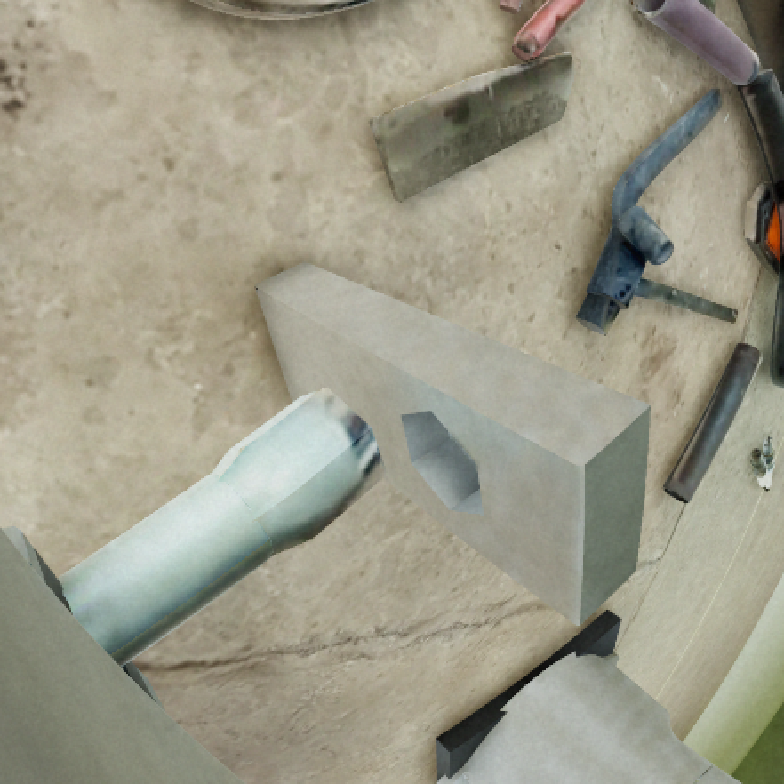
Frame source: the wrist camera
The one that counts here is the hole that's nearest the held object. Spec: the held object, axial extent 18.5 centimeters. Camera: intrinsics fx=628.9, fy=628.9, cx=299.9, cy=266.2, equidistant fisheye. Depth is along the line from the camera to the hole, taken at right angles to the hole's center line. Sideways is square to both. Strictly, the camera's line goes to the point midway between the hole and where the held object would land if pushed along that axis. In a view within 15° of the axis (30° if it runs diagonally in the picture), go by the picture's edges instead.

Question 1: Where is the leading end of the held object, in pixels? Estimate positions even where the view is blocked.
(345, 432)
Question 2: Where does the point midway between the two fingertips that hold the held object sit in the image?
(47, 620)
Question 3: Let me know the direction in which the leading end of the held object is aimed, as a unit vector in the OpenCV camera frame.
[0.75, -0.46, 0.48]
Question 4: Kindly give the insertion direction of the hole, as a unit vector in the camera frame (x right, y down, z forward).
[0.85, -0.38, 0.37]
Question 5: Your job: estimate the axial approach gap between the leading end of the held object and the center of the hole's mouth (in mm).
15.7
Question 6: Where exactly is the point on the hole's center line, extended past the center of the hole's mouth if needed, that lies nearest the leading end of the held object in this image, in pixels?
(386, 499)
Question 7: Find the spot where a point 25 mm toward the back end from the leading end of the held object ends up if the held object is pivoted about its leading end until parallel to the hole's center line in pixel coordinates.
(247, 486)
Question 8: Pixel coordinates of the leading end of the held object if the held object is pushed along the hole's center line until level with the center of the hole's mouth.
(400, 400)
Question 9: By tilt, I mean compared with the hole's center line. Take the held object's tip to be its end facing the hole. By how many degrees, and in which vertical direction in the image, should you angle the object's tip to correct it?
9° down
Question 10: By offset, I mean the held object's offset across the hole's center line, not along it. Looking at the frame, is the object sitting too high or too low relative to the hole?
Too high
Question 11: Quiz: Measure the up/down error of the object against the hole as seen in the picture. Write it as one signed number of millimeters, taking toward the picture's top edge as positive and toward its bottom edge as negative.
+17.7 mm
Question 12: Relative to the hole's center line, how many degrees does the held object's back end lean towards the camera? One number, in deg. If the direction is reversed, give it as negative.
5
